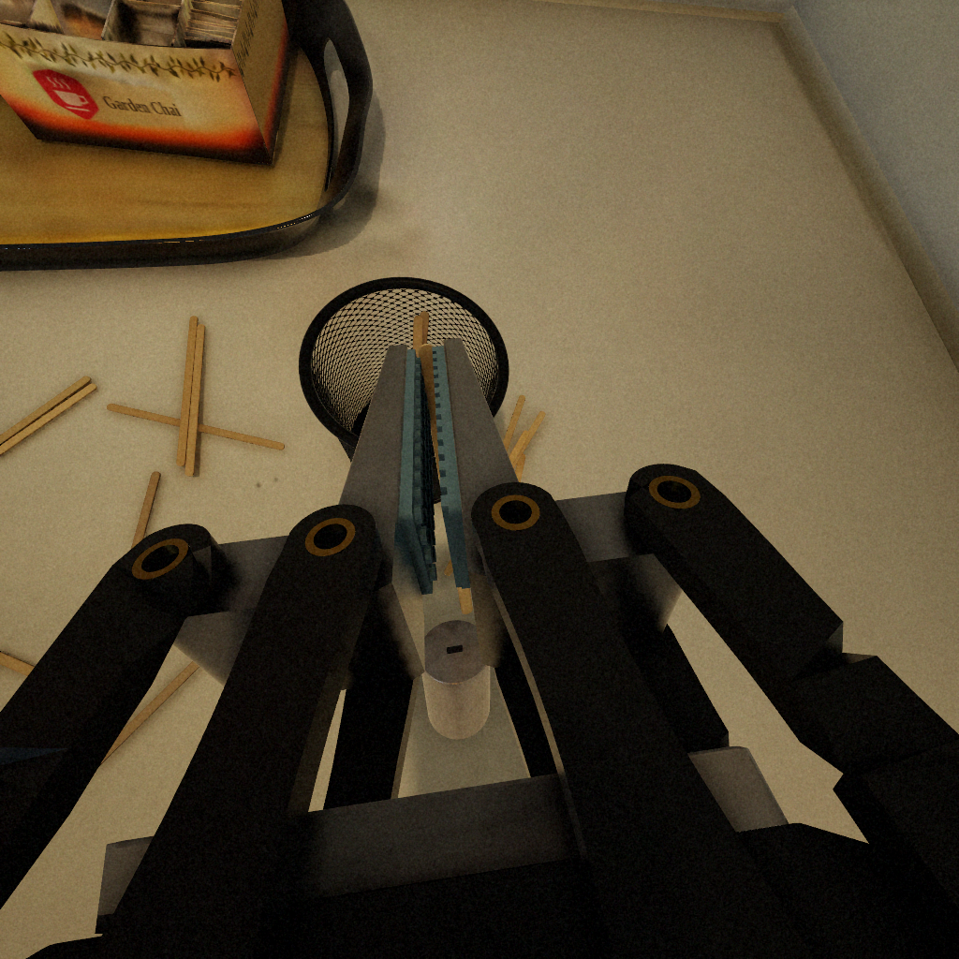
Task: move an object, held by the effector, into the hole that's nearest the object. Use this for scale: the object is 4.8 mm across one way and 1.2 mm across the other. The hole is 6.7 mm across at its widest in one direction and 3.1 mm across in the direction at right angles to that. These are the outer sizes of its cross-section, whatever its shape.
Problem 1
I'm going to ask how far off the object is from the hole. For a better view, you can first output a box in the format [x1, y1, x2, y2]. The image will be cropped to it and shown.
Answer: [420, 570, 520, 670]
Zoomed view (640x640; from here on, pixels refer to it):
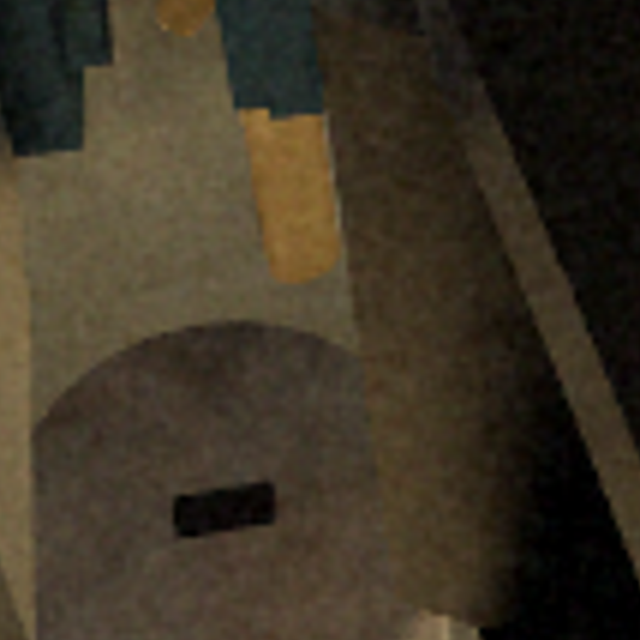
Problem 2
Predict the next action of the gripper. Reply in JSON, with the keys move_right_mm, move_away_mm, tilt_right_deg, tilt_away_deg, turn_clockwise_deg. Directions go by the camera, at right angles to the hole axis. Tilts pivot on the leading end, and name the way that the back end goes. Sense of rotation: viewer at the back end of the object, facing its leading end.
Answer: {"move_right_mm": -6.1, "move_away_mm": -7.8, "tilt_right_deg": 4, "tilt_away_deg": 1, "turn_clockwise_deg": 6}
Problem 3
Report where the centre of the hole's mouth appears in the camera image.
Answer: (224, 509)
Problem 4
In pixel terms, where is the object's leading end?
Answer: (305, 274)
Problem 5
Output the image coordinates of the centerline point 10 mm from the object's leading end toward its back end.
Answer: (290, 172)
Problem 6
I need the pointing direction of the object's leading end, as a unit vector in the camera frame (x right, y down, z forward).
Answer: [0.08, 0.82, 0.56]
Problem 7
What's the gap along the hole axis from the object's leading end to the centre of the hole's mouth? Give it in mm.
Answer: 12.5 mm
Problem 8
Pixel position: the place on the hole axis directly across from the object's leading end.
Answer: (216, 386)
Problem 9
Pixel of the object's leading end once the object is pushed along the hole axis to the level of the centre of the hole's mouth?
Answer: (310, 397)
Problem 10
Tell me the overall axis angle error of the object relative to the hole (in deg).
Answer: 4
